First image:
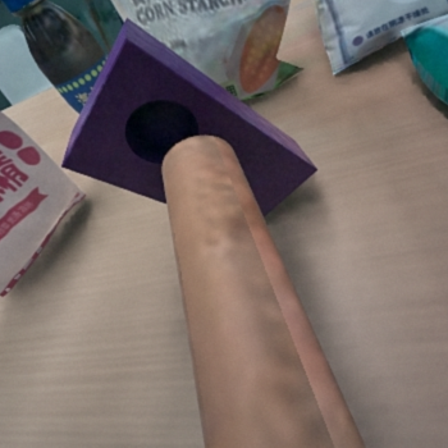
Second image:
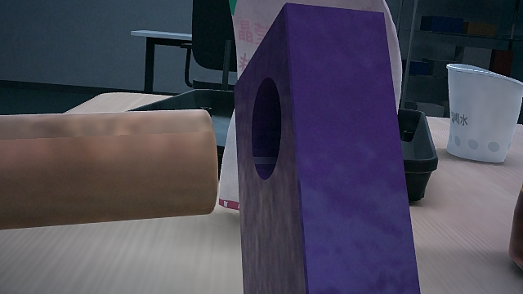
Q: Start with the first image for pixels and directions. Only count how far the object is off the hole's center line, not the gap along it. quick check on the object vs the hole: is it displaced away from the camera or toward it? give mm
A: away from the camera, 5.0 mm

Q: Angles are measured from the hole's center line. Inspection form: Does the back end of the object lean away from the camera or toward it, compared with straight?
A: The back end leans 4° away from the camera.

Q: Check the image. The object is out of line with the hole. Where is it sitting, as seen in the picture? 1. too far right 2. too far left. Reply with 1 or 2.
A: 1
